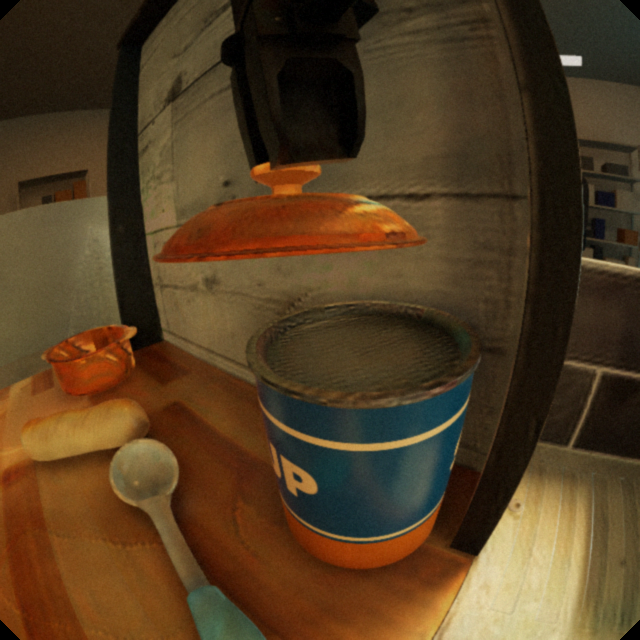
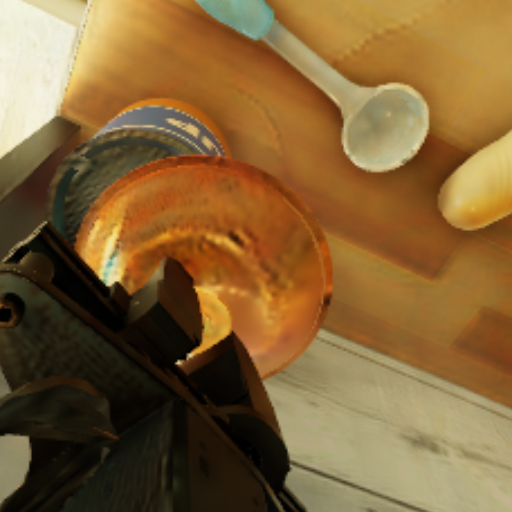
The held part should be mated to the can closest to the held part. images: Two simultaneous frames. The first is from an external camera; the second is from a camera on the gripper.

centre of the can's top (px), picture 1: [363, 332]
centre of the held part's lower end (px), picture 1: [289, 242]
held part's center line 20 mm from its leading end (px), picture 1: [286, 179]
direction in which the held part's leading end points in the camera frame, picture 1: [0.04, 0.95, 0.32]
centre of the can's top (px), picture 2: [138, 228]
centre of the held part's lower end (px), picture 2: [201, 286]
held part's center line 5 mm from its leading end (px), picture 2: [199, 293]
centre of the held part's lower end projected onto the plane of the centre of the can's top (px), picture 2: [205, 256]
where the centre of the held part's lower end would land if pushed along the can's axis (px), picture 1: [296, 318]
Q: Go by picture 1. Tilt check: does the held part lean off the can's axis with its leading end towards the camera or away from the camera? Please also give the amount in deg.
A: towards, 0.6 degrees
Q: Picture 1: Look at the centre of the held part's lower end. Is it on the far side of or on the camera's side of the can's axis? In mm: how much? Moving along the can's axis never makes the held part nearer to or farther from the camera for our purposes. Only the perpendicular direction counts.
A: far side, 15.8 mm
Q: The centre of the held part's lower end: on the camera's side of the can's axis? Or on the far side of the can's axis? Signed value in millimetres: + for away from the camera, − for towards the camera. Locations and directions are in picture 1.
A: +15.8
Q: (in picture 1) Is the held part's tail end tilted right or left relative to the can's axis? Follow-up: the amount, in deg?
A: right, 1.5 degrees
